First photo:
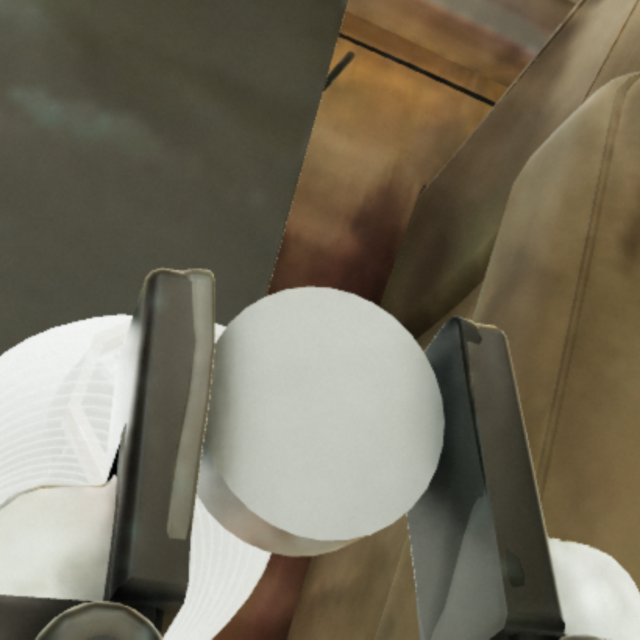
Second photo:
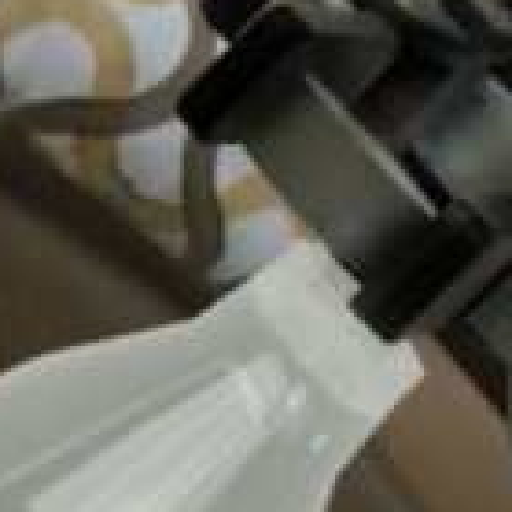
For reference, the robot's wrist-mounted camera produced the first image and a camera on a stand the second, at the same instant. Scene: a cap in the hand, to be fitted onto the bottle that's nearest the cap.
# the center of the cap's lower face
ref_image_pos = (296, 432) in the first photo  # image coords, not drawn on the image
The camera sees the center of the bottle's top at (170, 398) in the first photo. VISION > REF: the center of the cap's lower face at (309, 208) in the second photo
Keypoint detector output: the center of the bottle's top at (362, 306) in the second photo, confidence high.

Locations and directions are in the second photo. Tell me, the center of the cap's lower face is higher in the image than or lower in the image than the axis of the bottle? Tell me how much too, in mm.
15 mm higher
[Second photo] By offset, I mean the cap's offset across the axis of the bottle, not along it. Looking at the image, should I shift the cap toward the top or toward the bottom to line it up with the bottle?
Shift it toward the bottom of the image.
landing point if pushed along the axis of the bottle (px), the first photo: (290, 437)
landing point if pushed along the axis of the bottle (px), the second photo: (294, 222)
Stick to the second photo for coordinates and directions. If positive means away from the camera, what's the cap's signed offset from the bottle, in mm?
+6 mm
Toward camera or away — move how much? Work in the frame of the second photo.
6 mm toward the camera.
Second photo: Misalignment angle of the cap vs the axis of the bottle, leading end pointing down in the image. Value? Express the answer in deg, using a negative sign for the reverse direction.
0
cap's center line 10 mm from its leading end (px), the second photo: (364, 158)
